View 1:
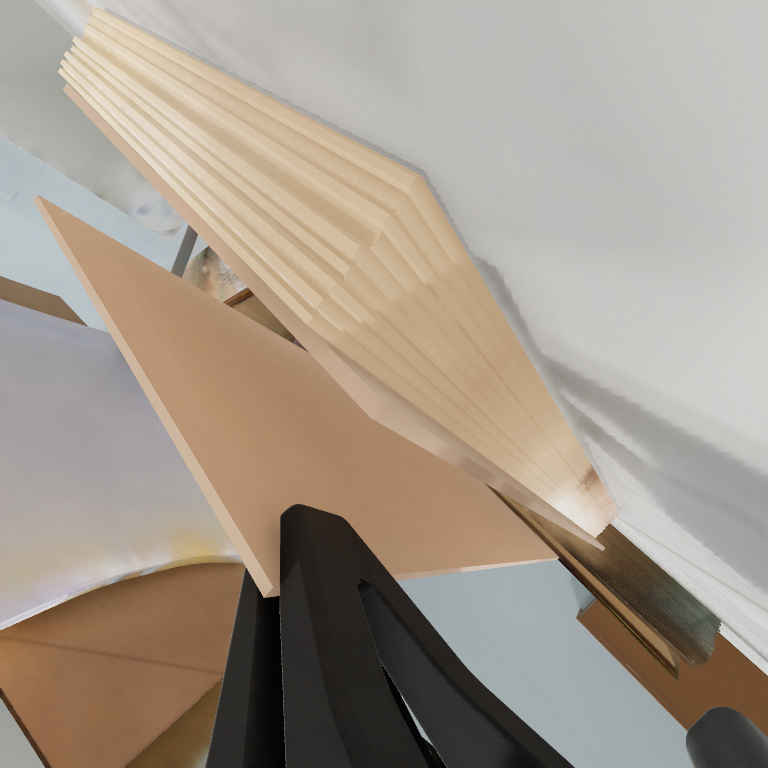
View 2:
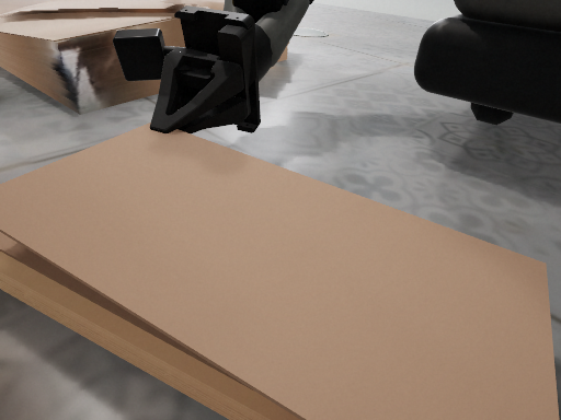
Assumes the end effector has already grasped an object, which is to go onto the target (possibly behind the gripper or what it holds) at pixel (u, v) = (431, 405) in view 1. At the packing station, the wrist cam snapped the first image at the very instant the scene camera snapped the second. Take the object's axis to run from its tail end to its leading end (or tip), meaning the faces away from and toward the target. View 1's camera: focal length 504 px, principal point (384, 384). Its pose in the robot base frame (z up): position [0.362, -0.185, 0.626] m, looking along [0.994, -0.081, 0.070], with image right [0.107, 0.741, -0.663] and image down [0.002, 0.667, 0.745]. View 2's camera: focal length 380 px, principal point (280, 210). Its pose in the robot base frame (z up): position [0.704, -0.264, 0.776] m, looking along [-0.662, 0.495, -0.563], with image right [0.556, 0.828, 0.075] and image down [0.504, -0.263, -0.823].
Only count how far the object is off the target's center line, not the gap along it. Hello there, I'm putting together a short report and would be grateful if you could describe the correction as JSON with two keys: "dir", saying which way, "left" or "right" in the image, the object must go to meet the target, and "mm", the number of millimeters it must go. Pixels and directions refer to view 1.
{"dir": "right", "mm": 2.3}

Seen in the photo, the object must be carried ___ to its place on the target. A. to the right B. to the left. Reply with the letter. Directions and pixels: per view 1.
A

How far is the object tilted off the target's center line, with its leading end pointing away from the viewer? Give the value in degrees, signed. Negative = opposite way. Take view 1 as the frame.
-1

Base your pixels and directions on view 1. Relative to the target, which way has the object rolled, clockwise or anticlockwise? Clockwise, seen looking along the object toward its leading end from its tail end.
Clockwise

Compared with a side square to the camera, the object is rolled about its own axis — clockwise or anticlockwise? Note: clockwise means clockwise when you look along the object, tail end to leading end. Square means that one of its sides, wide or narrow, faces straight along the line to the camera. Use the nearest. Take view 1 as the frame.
Anticlockwise

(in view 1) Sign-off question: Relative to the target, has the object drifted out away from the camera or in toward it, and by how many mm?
Out away from the camera, 17.4 mm

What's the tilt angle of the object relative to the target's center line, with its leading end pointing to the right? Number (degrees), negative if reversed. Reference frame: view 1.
0

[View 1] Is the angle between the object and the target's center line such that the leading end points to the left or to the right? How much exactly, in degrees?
0 degrees
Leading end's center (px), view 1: (391, 440)
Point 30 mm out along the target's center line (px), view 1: (380, 461)
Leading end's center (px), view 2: (255, 236)
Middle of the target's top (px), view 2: (241, 250)
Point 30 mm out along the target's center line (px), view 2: (242, 206)
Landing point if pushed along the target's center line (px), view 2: (253, 270)
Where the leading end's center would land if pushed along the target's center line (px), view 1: (428, 400)

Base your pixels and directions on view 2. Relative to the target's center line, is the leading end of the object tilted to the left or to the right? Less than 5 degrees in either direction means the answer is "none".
none

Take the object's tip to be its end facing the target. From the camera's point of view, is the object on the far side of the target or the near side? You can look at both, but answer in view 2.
The near side

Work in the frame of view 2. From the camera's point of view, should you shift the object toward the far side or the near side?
The far side

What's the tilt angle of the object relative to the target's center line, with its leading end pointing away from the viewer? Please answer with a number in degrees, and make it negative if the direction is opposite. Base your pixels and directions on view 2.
1

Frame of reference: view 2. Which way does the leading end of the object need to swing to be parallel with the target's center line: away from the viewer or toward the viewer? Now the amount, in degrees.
1 degree toward
